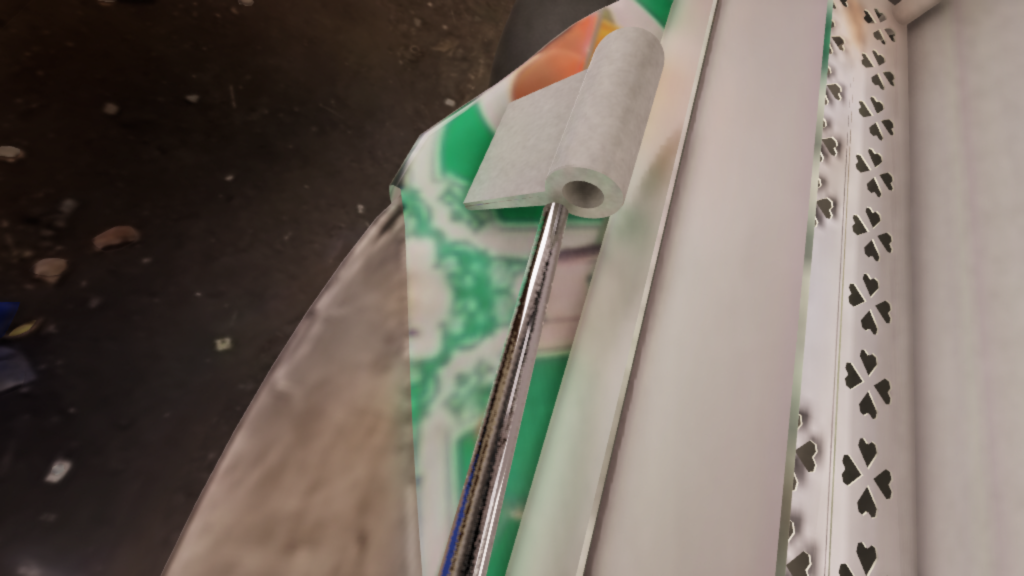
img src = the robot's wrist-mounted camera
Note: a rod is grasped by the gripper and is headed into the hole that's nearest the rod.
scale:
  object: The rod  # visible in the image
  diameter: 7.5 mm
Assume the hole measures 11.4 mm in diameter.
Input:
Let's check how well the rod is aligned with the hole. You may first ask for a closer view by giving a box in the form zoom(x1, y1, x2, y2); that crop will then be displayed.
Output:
zoom(500, 150, 640, 290)
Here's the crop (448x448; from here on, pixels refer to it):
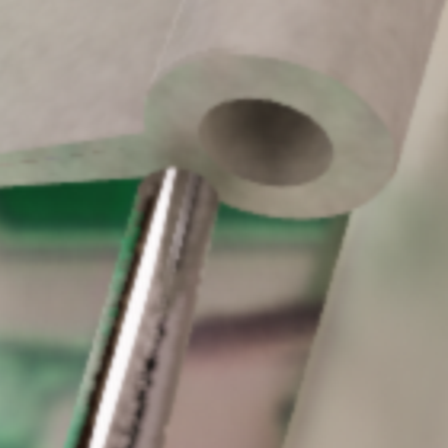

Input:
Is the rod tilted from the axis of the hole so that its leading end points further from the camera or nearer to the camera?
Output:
further

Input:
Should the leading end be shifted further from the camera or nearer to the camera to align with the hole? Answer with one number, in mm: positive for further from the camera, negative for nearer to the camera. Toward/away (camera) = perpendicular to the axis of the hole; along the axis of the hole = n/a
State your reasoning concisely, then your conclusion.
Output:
Leading end at [177, 200], hole at [264, 145]
Gap along the axis ≈ 2.5 mm
Pushed straight in, it lands at [185, 177]
Its miss has a component of 54.9 px further from the camera
Scale that way ≈ 6.64 px/mm
Offset = 54.9 / 6.64 = 8.3 mm
=> -8.3

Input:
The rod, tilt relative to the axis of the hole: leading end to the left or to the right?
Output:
left

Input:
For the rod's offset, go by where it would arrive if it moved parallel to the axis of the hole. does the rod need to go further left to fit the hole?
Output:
no

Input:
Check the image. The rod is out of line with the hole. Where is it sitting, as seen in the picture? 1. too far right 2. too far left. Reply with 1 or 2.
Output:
2

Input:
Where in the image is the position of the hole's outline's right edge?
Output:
[331, 166]

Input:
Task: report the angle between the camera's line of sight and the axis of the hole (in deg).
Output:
55

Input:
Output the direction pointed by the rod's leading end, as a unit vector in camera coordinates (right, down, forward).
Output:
[0.25, -0.83, 0.50]

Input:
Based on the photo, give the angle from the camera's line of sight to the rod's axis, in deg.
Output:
45

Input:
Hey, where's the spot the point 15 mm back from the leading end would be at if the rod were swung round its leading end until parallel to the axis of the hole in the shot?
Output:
[126, 344]
